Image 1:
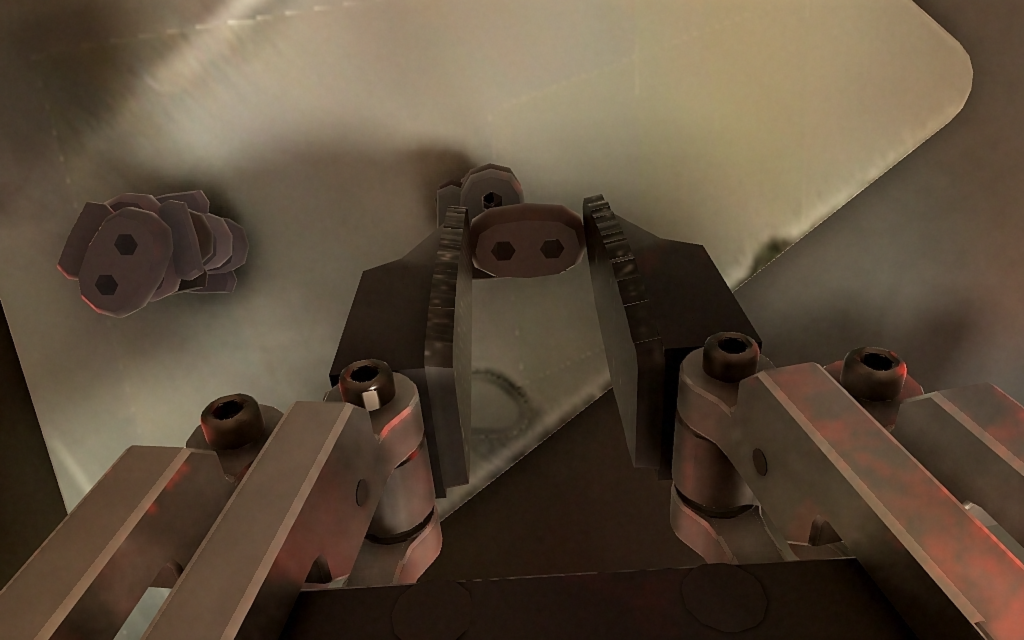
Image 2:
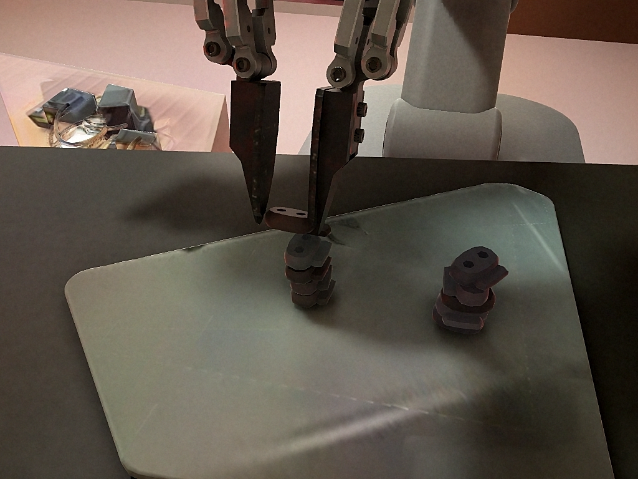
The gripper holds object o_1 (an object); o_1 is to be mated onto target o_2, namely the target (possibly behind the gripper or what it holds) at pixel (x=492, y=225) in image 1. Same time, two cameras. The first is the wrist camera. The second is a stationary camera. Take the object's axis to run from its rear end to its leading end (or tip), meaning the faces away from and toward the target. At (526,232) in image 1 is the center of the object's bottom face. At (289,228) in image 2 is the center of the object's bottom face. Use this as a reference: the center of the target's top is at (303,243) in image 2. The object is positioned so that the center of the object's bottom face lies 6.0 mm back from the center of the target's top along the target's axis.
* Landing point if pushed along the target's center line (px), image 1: (525,230)
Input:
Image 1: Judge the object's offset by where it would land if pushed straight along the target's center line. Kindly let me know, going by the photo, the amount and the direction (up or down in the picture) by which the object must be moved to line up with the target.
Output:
Up, 0.9 mm
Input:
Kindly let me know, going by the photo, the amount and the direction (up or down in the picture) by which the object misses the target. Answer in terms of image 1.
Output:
Down, 0.9 mm
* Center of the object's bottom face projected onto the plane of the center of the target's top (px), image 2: (290,238)
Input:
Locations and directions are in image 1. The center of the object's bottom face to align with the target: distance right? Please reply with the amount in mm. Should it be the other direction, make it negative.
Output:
-6.5
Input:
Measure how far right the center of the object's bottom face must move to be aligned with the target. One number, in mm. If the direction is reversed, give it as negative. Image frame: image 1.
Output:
-6.5
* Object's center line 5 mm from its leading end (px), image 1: (527,244)
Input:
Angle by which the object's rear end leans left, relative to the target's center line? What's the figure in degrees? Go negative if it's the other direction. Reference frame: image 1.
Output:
-1
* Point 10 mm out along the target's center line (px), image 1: (491,228)
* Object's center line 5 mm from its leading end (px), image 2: (290,216)
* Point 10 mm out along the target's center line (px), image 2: (302,225)
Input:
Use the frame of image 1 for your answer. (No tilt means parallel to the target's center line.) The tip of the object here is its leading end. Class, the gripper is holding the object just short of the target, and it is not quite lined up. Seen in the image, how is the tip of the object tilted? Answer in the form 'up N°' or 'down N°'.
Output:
up 23°
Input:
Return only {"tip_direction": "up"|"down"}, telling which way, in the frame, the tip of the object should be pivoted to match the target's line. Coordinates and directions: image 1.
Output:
{"tip_direction": "down"}
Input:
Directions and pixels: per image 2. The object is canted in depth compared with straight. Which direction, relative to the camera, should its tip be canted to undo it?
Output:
Away from the camera
